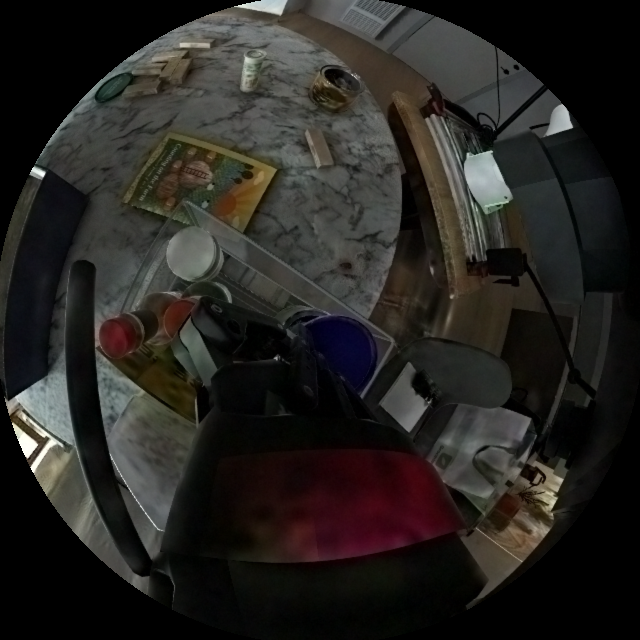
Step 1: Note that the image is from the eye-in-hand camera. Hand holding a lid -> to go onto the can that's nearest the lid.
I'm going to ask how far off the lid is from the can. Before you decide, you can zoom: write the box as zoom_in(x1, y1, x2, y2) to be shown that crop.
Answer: zoom_in(220, 240, 430, 450)
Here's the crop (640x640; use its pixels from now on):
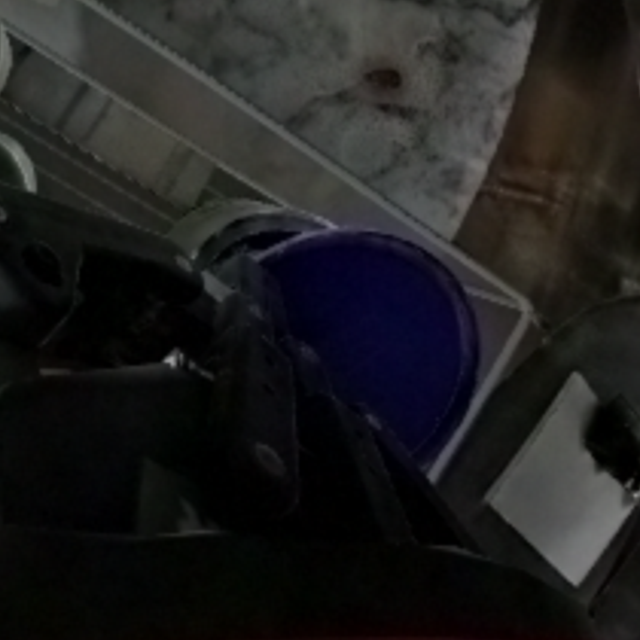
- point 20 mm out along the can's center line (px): [296, 334]
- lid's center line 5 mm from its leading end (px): [338, 378]

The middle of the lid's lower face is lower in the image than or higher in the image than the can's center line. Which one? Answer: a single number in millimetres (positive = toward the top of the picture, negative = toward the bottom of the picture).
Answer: 3.4

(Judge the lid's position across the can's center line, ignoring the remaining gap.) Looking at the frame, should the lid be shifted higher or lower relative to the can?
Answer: Lower

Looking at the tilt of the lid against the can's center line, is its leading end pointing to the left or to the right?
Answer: right

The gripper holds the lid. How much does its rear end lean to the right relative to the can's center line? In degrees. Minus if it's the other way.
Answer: -7
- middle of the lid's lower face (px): [333, 370]
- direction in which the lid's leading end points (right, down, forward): [-0.24, -0.25, 0.94]
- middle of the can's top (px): [278, 320]
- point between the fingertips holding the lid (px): [233, 290]
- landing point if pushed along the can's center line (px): [259, 313]
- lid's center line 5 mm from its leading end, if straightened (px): [340, 376]

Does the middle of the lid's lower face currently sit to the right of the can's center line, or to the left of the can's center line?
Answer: left

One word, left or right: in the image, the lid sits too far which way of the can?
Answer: left
